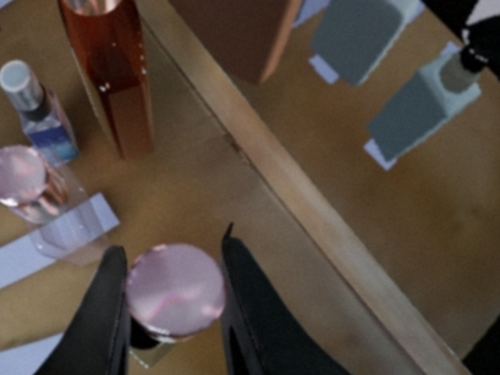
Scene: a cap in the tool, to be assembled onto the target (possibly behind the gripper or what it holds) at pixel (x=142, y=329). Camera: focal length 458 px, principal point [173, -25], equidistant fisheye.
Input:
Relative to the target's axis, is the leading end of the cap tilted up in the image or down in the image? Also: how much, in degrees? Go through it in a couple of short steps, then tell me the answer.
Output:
Leading end at [172, 305]
30 mm back along its center line: [175, 288]
If it were straight, that would be at [173, 313]
The difference has a component of 24.2 px up in the image
At about 5.15 px/mm, that's 24.2 / 5.15 = 4.7 mm
Its tail end leans asin(4.7 / 30) = 9° that way, so its leading end points down in the image
So: 9 degrees down

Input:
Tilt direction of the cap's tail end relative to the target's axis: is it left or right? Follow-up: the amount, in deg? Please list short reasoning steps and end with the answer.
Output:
Leading end at [172, 305]
30 mm back along its center line: [175, 288]
If it were straight, that would be at [173, 313]
The difference has a component of 1.8 px right
At about 5.62 px/mm, that's 1.8 / 5.62 = 0.3 mm
Its tail end leans asin(0.3 / 30) = 1° that way, so its leading end points left
So: 1 degree right

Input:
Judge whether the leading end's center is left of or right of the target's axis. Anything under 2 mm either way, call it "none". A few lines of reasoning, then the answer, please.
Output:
Leading end at [172, 305], target at [142, 329]
Gap along the axis ≈ 13.7 mm
Pushed straight on, it lands at [172, 303]
Its miss has a component of 29.9 px right
Scale that way ≈ 3.8 px/mm
Offset = 29.9 / 3.8 = 7.9 mm
So: Right

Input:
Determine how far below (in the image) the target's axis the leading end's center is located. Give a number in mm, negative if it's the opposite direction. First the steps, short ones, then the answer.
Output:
Leading end at [172, 305], target at [142, 329]
Gap along the axis ≈ 13.7 mm
Pushed straight on, it lands at [172, 303]
Its miss has a component of 26.4 px up in the image
Scale that way ≈ 3.44 px/mm
Offset = 26.4 / 3.44 = 7.7 mm
So: -7.7
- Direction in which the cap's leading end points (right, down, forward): [-0.02, 0.74, 0.67]
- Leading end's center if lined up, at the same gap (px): [139, 334]
